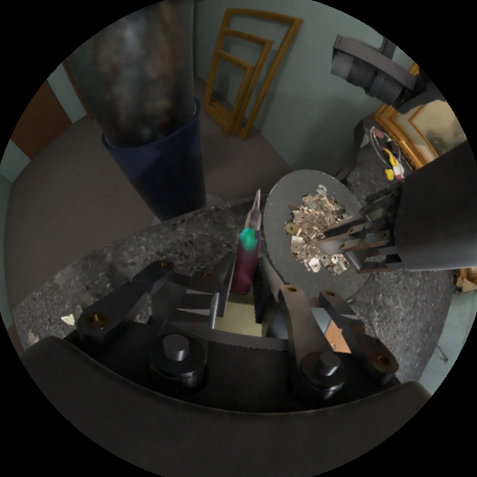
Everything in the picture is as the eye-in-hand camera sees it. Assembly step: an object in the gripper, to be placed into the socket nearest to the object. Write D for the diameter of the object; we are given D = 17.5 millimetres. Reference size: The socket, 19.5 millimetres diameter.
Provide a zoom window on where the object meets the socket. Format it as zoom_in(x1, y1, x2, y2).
zoom_in(180, 210, 280, 310)
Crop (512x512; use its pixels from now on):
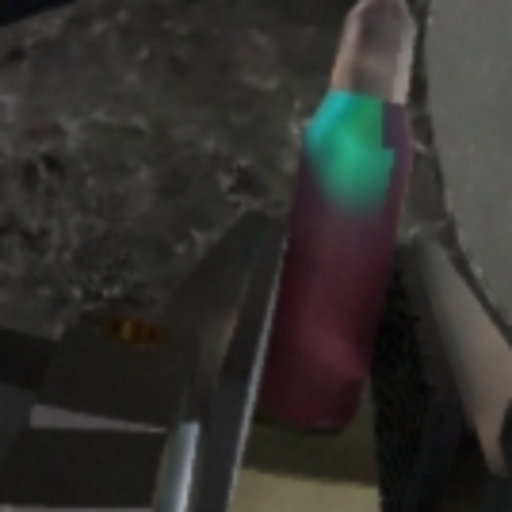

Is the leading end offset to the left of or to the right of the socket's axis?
right

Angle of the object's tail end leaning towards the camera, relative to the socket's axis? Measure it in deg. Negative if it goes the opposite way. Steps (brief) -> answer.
If it were straight, the object would be seen about 77° from end-on
It's seen about 72° from end-on
Its tail end leans 77 - 72 = 5° nearer to the camera, so its leading end points further from the camera
Answer: +5

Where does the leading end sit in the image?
(306, 409)

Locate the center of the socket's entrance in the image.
(291, 418)

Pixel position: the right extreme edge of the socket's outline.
(346, 429)

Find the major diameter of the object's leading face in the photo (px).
106

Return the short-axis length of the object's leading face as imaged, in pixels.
33

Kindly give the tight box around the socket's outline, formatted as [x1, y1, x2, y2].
[235, 402, 345, 436]

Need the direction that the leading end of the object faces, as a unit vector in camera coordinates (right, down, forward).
[-0.18, 0.98, 0.03]

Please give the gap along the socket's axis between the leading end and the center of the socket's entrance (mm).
4.7

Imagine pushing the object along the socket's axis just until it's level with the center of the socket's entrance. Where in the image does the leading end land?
(301, 436)

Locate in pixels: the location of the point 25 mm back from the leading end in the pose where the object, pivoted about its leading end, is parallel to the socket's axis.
(335, 259)
